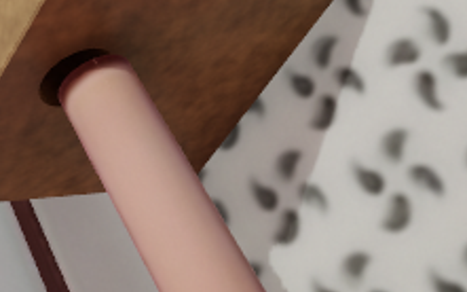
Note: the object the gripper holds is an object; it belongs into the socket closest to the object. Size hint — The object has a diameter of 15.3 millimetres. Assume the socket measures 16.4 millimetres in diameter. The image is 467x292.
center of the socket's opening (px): (77, 78)
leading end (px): (94, 81)
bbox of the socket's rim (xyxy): [39, 48, 115, 106]
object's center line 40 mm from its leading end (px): (196, 263)
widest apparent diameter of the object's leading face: 79 px
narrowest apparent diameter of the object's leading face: 40 px
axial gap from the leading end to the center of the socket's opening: 0.26 cm
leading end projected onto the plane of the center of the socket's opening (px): (88, 71)
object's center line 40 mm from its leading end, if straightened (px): (196, 259)
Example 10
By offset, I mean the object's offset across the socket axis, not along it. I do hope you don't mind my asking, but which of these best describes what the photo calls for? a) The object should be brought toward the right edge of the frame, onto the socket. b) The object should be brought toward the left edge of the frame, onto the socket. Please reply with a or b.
b
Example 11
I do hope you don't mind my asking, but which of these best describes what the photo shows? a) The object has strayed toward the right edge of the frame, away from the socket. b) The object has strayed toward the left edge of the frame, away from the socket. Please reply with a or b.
a
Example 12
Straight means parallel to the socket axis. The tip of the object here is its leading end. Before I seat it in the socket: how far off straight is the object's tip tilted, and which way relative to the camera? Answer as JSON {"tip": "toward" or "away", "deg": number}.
{"tip": "toward", "deg": 2}
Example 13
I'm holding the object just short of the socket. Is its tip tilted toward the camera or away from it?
Toward the camera.
